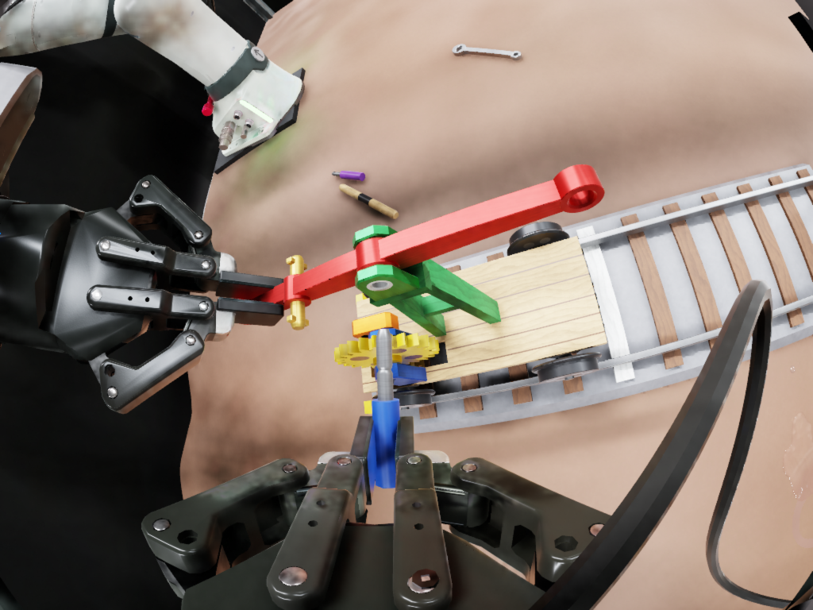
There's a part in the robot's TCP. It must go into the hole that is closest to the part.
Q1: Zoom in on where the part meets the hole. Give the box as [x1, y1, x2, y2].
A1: [310, 270, 480, 440]
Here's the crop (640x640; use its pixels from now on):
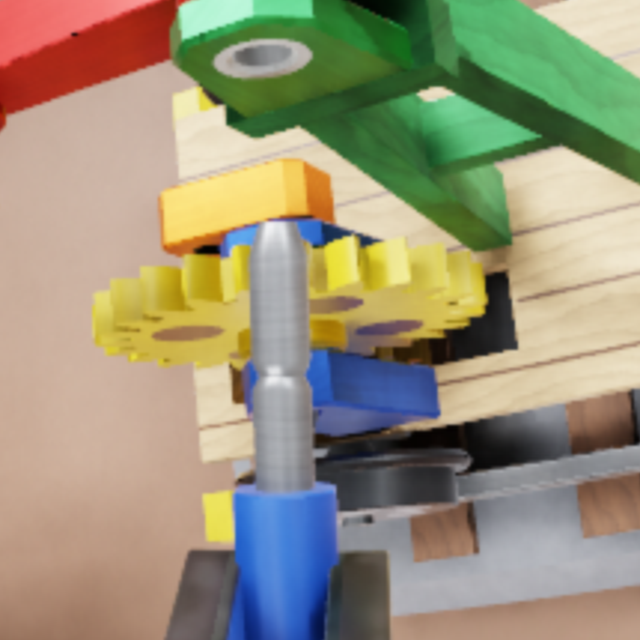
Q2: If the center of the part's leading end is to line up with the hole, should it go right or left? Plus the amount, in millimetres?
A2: 0 mm
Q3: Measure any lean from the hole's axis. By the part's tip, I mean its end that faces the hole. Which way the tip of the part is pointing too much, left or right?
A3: It points too much to the right.
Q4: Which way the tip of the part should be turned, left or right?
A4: It should be turned to the left.
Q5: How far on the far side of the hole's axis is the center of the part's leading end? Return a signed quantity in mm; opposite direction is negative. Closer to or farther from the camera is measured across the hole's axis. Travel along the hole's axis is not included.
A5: 2
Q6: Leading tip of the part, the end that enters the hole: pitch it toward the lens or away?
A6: Away
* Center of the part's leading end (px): [277, 222]
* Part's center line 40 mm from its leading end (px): [287, 559]
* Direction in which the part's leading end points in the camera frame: [-0.03, -0.99, 0.11]
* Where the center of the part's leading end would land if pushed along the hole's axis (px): [261, 64]
